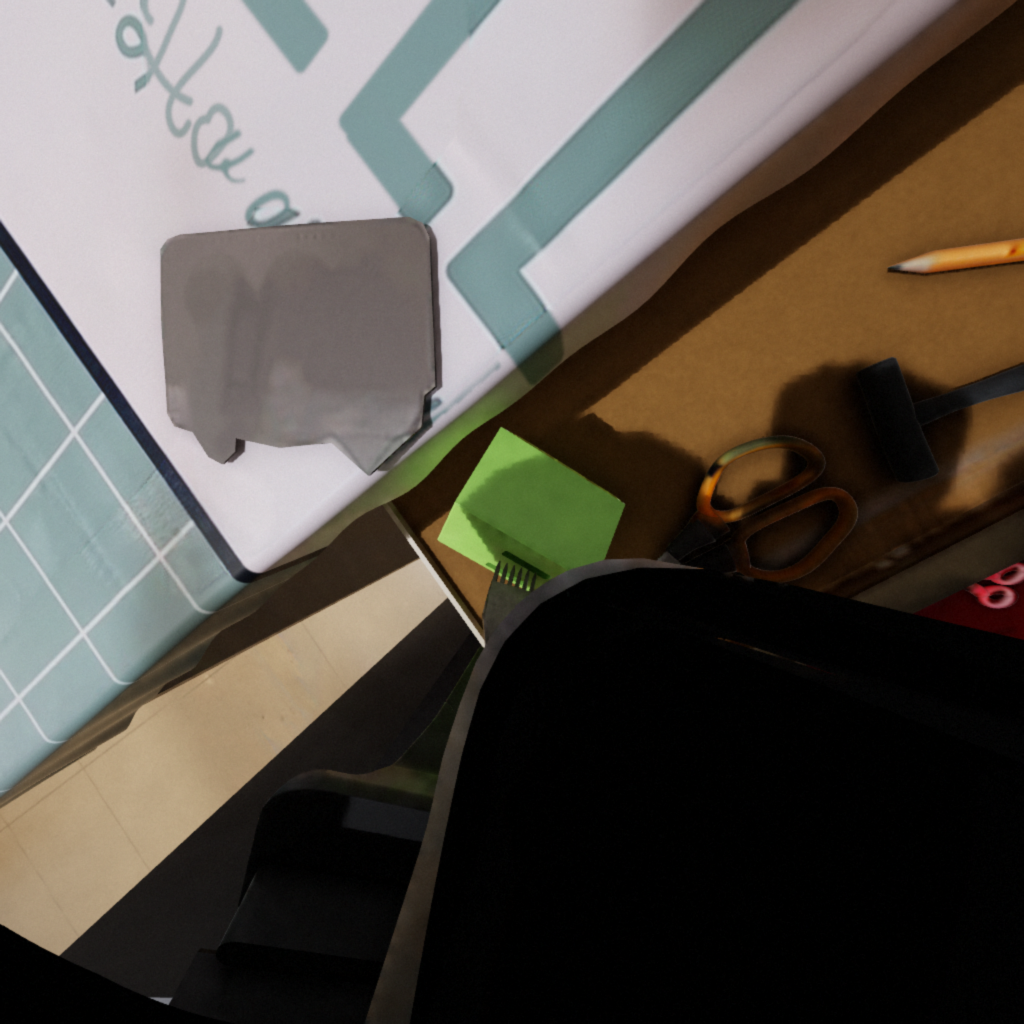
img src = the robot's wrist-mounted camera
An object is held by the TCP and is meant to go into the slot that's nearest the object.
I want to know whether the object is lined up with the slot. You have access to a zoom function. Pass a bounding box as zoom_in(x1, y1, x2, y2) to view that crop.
zoom_in(480, 510, 590, 620)
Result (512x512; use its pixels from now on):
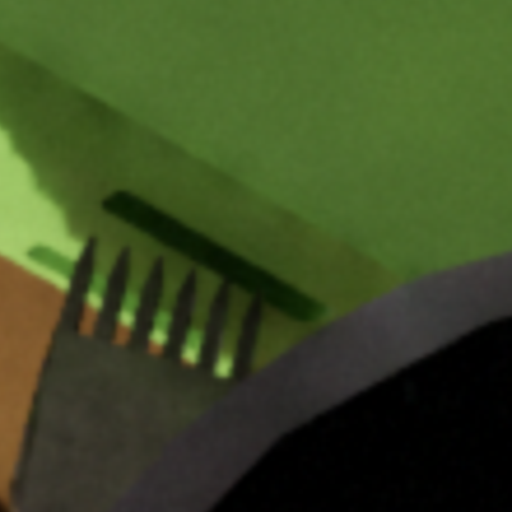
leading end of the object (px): (177, 261)
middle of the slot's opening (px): (215, 258)
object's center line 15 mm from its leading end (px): (131, 442)
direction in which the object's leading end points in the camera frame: [0.25, -0.90, 0.36]
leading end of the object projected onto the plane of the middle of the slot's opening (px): (185, 245)
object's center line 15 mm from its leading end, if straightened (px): (97, 427)
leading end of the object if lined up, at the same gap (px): (207, 274)
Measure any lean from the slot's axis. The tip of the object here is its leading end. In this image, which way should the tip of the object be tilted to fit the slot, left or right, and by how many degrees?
Right, 11 degrees
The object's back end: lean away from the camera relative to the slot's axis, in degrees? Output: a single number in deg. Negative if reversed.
+3
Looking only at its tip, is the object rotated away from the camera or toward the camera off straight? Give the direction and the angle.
Toward the camera, 3°
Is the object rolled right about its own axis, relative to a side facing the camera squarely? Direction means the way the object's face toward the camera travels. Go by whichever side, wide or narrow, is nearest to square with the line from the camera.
yes
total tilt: 12 degrees
